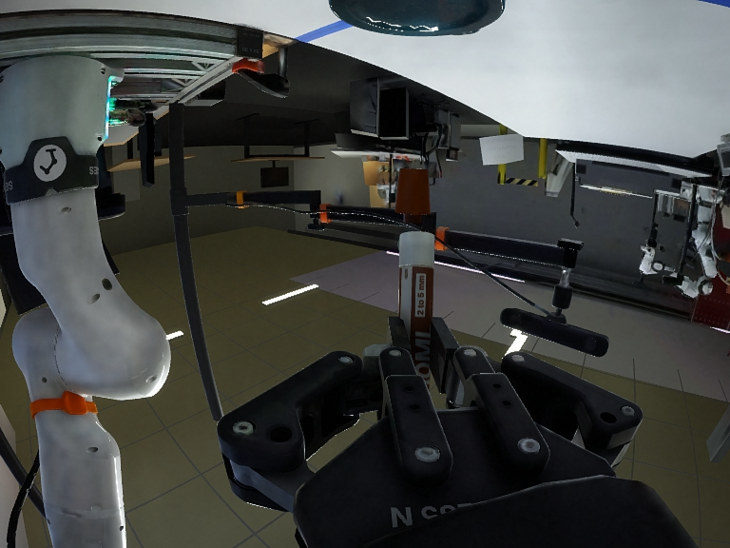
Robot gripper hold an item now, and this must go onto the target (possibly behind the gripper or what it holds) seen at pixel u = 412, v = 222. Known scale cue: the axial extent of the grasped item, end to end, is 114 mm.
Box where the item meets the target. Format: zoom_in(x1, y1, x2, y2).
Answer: zoom_in(360, 190, 470, 300)
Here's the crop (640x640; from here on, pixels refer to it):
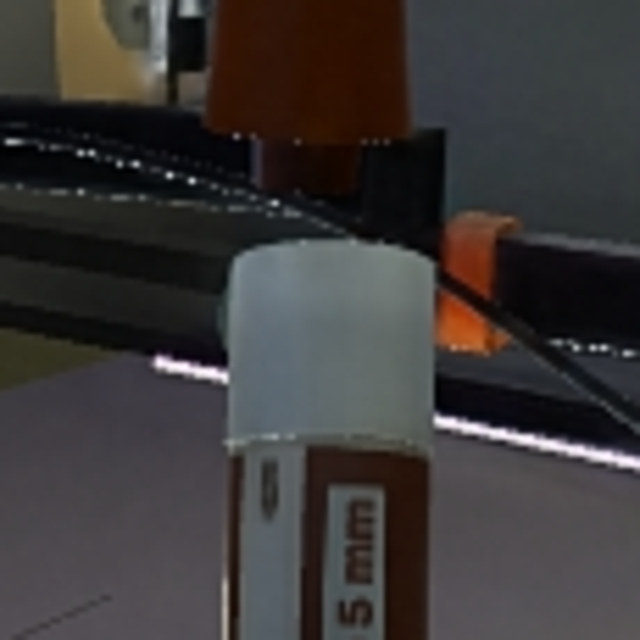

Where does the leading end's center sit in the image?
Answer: (333, 264)

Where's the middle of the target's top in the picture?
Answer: (305, 187)

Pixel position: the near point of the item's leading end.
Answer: (333, 238)

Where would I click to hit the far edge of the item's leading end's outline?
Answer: (332, 287)

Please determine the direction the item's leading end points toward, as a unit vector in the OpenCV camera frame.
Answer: [0.04, -0.99, 0.13]

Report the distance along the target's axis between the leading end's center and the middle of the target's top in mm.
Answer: 5.9 mm

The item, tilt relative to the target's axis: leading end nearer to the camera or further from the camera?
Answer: further

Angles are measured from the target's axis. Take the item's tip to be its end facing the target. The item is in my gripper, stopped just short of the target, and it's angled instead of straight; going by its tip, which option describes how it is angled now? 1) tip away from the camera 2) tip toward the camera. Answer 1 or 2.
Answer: 1

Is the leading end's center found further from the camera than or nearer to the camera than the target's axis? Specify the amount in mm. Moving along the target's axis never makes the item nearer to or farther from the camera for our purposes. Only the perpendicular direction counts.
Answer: Hard to tell from this view: probably between 13.0 mm nearer and 1.0 mm further. A closer look or another angle would help.
